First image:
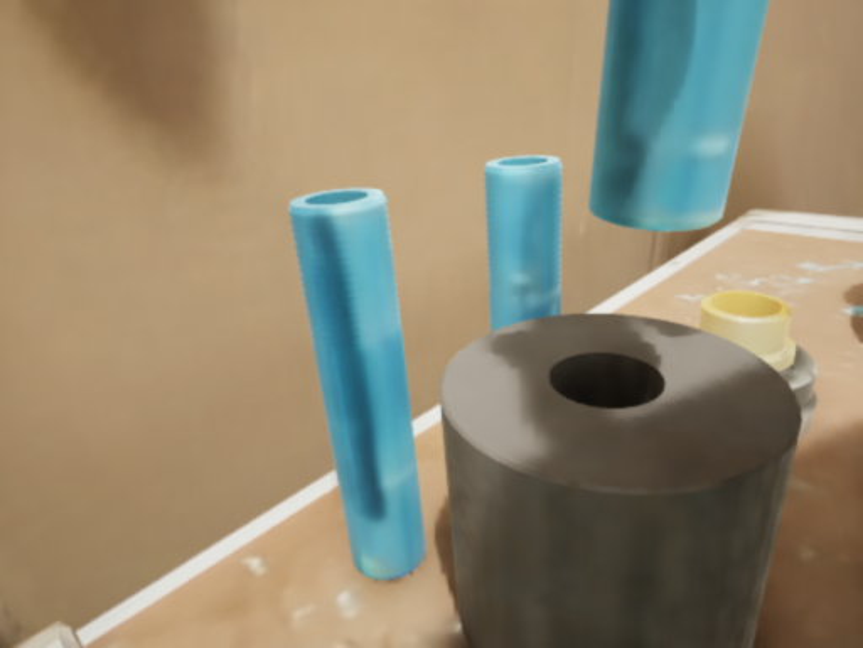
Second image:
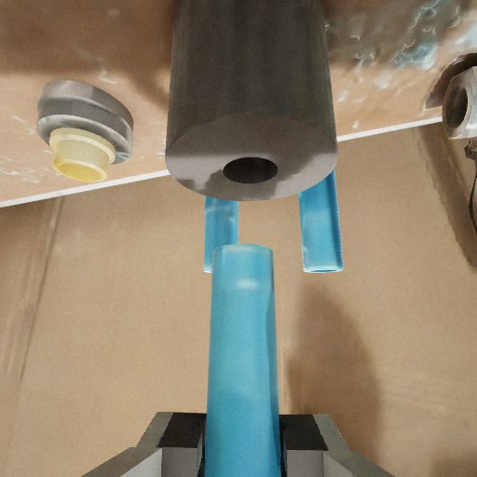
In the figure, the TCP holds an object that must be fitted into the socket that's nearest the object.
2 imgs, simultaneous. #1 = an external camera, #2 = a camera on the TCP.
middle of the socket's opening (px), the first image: (605, 378)
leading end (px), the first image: (652, 211)
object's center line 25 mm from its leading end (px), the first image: (677, 49)
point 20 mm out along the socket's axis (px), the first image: (610, 285)
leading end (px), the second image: (242, 251)
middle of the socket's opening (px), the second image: (250, 171)
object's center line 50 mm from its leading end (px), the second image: (242, 414)
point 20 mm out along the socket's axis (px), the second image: (251, 218)
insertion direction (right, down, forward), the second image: [0.00, -0.97, 0.22]
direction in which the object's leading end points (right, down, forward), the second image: [0.01, -0.95, 0.31]
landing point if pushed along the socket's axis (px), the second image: (242, 164)
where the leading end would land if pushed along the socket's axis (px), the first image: (638, 385)
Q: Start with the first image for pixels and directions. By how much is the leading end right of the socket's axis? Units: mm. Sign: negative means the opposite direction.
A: 6.4
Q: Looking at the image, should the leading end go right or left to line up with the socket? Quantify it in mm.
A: left, 6.4 mm
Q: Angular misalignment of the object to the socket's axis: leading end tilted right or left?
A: left
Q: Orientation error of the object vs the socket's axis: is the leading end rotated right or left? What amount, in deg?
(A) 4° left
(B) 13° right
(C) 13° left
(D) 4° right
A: A
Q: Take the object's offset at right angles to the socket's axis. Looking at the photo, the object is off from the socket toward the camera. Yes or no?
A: Yes
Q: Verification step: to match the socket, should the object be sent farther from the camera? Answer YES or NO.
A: YES
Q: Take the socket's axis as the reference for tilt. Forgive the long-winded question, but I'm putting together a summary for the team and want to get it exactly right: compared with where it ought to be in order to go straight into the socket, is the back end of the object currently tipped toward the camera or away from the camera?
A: Toward
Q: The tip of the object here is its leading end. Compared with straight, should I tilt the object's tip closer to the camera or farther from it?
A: Closer to the camera.
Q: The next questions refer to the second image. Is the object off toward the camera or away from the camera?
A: toward the camera
